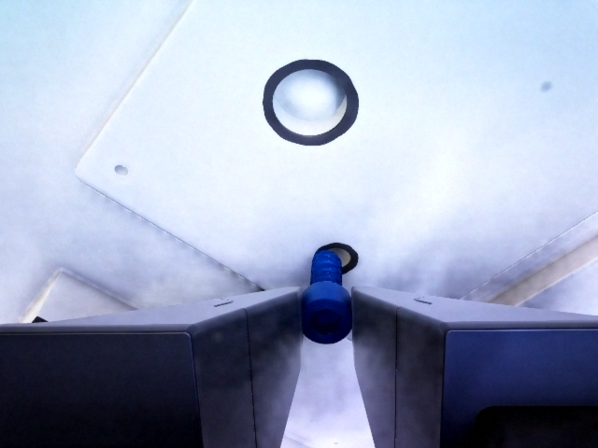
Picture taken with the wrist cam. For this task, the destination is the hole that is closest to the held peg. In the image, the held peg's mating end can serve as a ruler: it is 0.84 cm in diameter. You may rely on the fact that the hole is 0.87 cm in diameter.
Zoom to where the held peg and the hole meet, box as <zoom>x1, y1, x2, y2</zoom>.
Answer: <zoom>210, 180, 400, 370</zoom>
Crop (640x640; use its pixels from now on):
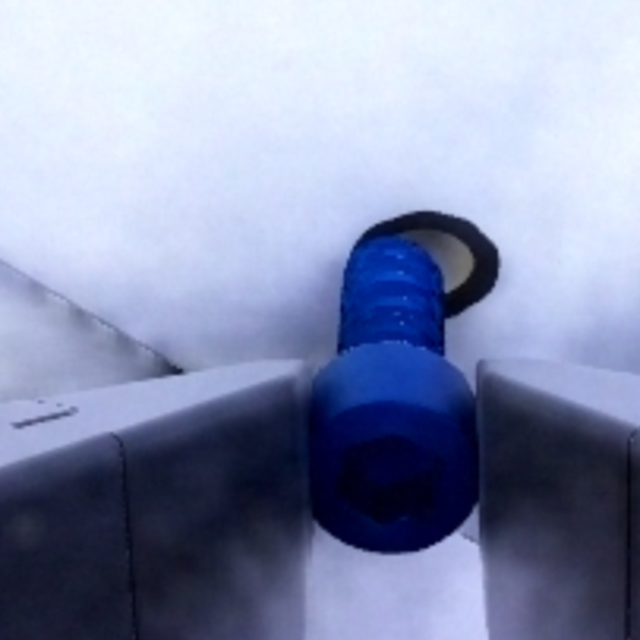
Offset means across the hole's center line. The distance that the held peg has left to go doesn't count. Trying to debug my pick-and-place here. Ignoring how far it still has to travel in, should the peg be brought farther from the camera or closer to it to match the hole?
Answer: Farther
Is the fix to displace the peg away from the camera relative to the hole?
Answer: Yes
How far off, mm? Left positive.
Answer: 2 mm
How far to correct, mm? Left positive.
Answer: -2 mm
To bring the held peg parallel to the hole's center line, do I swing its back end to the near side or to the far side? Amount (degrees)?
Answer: far side, 16°
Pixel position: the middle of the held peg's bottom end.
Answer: [393, 279]
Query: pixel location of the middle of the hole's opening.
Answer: [422, 267]
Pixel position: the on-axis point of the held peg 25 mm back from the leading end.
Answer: [394, 445]
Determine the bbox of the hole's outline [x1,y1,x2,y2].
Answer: [370, 229, 474, 305]
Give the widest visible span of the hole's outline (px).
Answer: 104 px
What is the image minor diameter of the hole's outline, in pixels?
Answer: 75 px
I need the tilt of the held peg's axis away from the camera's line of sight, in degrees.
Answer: 27°
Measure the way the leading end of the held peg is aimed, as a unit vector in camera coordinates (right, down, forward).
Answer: [0.04, -0.40, 0.92]
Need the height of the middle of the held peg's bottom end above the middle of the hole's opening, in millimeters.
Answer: 4 mm
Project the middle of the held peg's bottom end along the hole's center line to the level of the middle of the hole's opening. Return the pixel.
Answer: [392, 248]
